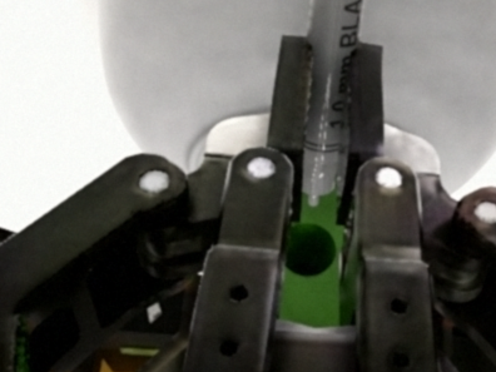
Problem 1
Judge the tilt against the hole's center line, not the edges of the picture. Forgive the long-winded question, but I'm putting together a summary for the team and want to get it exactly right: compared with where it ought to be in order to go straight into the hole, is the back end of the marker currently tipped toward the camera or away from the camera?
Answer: Away
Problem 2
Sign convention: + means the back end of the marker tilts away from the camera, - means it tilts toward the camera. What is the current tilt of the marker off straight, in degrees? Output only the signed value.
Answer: +28
